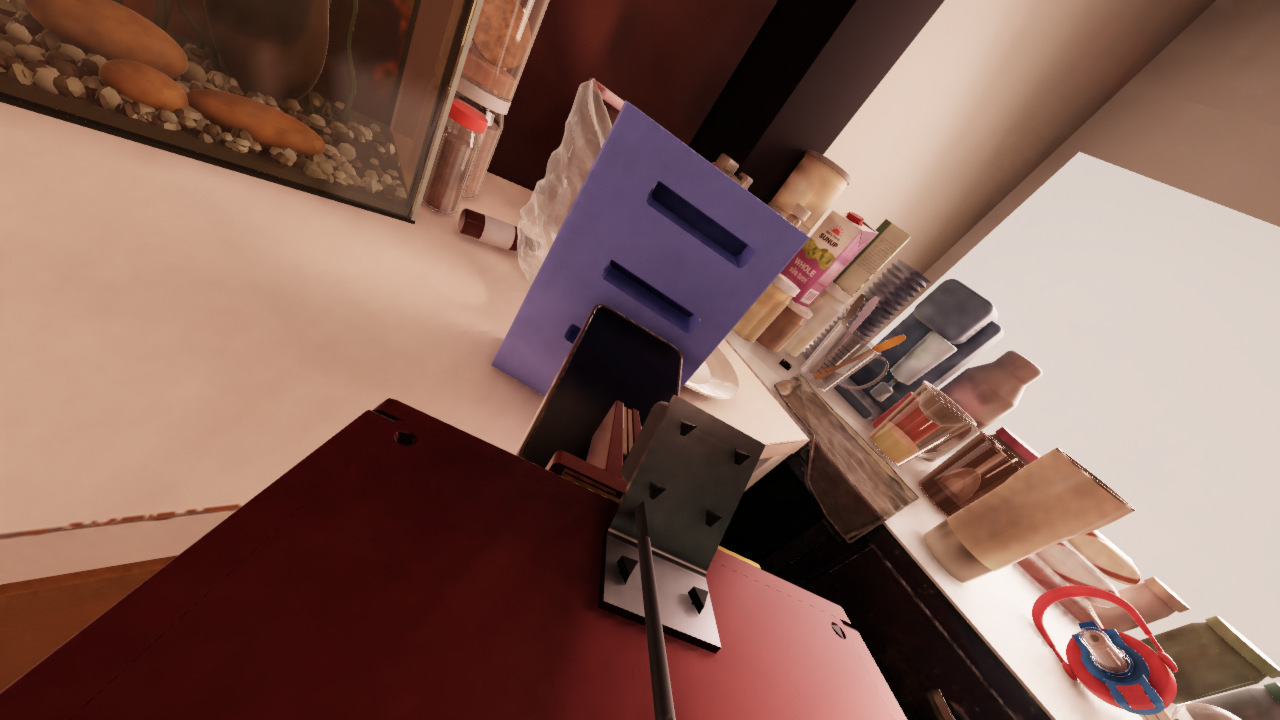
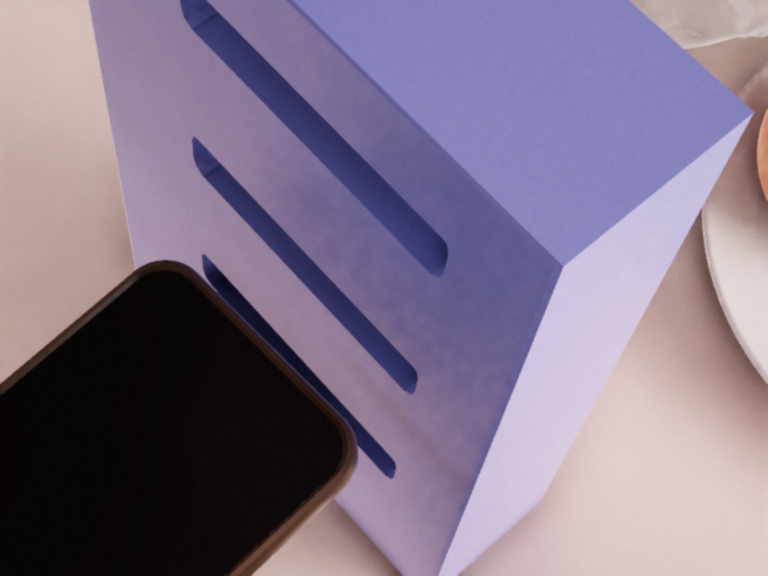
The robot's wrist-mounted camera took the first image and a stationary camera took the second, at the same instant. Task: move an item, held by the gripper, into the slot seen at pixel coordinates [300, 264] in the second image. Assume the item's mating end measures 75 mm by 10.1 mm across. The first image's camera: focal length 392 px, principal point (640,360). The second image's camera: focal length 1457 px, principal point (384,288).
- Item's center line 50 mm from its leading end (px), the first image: (627,369)
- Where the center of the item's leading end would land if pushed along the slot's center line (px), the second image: (310,316)
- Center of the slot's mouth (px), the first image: (651,298)
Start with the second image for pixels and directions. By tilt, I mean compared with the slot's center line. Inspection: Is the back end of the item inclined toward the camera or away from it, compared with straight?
The back end is inclined 4° away from the camera.
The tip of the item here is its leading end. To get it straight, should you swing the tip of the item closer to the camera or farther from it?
farther
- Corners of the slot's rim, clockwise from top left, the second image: (191,132), (419,373), (412,399), (194,167)
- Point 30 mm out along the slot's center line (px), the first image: (646,313)
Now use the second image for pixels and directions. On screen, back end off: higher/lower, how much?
Lower, 4°
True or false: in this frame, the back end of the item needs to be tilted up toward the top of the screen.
True
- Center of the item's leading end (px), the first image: (638,330)
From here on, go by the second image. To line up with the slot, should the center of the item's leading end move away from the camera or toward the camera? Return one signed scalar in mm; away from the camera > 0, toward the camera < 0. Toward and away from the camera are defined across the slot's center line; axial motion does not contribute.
-19
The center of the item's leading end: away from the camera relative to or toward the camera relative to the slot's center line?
Away
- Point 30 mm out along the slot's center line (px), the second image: (200,339)
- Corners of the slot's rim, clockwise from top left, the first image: (610,258), (702,319), (689,335), (599,276)
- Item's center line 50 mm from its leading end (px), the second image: (113,487)
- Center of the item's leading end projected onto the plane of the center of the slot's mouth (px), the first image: (640,323)
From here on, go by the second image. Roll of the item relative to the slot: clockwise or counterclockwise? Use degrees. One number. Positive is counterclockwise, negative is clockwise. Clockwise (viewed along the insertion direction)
0
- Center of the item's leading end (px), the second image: (270,347)
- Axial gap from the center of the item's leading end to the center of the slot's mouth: 13 mm
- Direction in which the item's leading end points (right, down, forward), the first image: [0.14, -0.56, 0.82]
